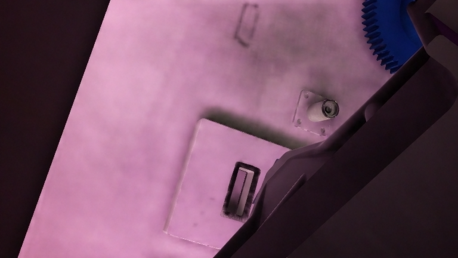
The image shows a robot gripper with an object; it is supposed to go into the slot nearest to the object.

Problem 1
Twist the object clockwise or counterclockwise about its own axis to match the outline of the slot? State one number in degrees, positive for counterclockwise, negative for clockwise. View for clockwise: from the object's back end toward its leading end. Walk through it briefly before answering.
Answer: Across its leading end, its midline runs from (259, 207) to (283, 163)
Matched to the slot, that would run from (264, 210) to (278, 160)
So it's rolled about 13° clockwise
So: 13

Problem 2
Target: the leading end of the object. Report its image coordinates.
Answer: (271, 185)

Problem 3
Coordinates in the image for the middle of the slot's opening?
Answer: (241, 191)

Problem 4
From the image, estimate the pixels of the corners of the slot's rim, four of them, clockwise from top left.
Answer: (239, 166), (255, 171), (242, 216), (226, 211)

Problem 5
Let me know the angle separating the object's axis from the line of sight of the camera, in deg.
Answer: 20

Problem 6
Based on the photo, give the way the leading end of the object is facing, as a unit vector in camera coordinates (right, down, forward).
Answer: [-0.27, 0.07, 0.96]

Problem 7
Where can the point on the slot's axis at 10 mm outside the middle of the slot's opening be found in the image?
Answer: (249, 191)

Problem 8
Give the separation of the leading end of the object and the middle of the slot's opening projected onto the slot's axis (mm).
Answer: 33.2

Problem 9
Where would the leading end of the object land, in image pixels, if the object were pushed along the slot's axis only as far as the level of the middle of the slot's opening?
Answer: (240, 184)

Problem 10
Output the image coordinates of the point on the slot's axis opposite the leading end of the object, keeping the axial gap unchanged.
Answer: (271, 192)
